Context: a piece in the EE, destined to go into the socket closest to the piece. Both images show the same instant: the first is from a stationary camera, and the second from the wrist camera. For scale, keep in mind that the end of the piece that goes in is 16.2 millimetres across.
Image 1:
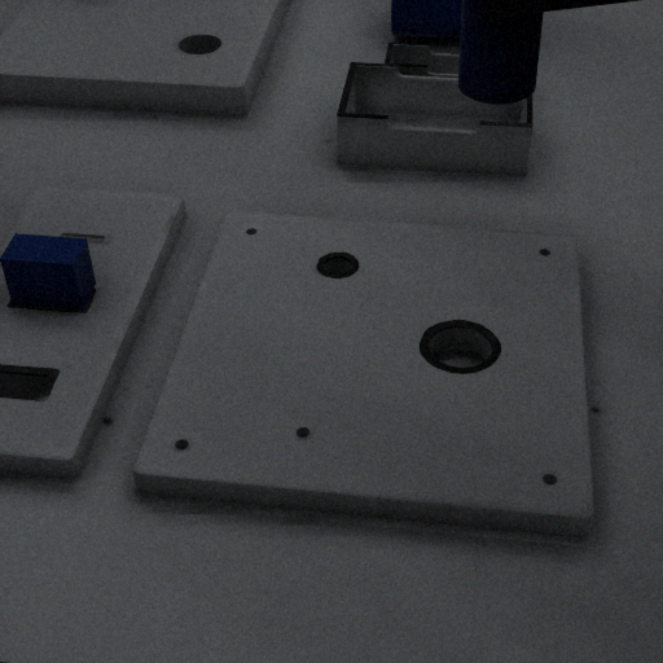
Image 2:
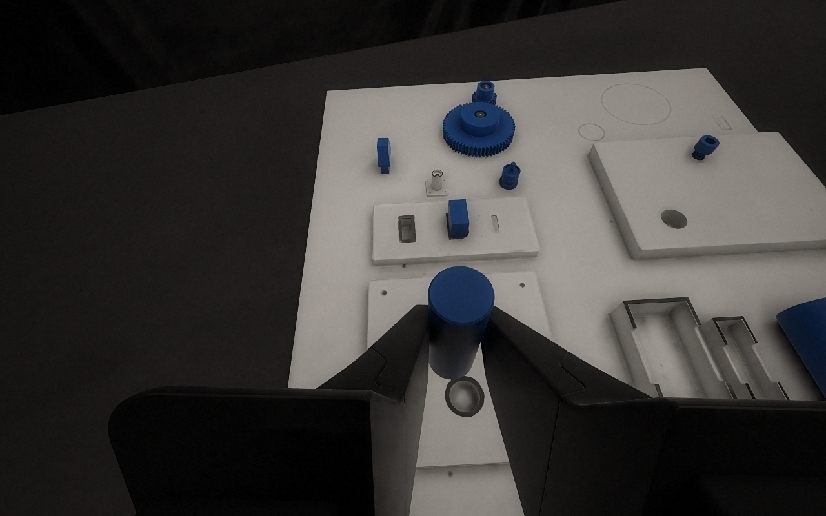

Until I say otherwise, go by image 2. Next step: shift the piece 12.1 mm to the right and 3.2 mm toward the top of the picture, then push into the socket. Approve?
Yes. It's already straight, so go ahead.
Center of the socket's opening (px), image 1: [460, 346]
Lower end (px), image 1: [496, 87]
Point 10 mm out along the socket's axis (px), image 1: [462, 318]
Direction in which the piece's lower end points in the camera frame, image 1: [0.03, 0.75, 0.66]
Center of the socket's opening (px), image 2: [464, 395]
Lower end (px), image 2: [450, 356]
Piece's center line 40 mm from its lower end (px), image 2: [458, 309]
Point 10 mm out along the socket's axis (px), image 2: [466, 392]
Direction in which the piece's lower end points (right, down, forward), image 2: [0.04, 0.54, 0.84]
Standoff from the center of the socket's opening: 85.0 mm
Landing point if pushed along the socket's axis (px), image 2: [443, 402]
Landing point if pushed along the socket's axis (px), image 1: [468, 377]
